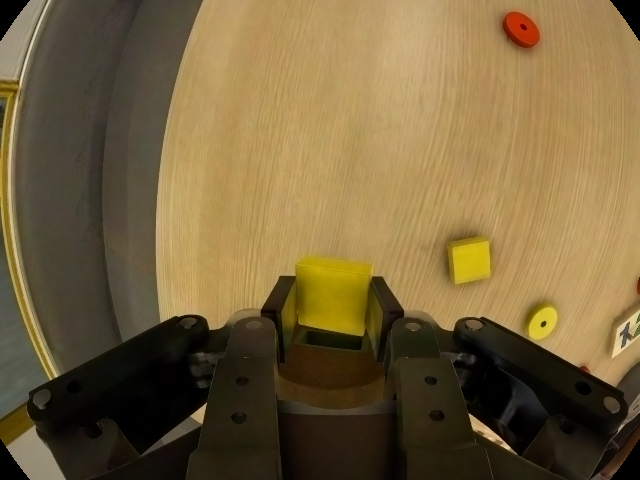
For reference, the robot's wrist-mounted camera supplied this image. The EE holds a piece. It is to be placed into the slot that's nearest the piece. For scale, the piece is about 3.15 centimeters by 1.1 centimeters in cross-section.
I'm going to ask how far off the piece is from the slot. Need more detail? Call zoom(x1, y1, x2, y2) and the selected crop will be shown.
zoom(210, 200, 470, 460)
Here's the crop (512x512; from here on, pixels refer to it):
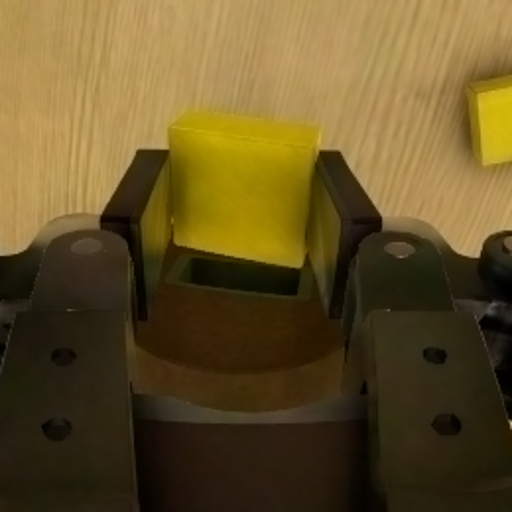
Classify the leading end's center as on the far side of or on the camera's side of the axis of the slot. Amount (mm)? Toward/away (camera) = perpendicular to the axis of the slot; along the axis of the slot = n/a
19.9 mm to the camera's side
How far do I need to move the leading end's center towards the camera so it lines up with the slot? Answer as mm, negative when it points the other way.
-19.9
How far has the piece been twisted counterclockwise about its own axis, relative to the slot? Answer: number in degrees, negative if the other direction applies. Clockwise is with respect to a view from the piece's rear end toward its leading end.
-4
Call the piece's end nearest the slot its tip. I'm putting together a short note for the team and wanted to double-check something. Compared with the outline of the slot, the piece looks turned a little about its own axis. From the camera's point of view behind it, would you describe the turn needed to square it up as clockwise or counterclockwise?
Counterclockwise
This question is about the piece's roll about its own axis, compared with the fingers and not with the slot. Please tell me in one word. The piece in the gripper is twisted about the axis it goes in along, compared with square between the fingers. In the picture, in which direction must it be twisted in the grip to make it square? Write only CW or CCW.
CCW
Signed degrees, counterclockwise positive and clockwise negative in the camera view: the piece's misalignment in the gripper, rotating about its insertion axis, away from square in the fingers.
-16°
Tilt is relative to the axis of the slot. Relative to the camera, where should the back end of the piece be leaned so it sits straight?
Away from the camera
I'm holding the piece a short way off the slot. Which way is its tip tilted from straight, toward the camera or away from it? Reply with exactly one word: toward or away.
away
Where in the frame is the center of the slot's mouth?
(240, 276)
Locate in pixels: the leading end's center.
(241, 245)
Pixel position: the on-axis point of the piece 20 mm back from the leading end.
(243, 174)
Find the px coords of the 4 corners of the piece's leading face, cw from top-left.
(188, 221), (309, 242), (301, 271), (172, 246)
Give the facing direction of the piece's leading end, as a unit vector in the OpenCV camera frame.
[0.00, 0.94, 0.33]
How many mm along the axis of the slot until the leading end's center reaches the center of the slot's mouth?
23.0 mm
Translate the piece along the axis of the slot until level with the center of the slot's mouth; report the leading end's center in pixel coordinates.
(240, 318)
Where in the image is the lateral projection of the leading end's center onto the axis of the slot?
(241, 208)
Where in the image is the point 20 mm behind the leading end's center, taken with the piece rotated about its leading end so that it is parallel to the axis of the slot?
(242, 169)
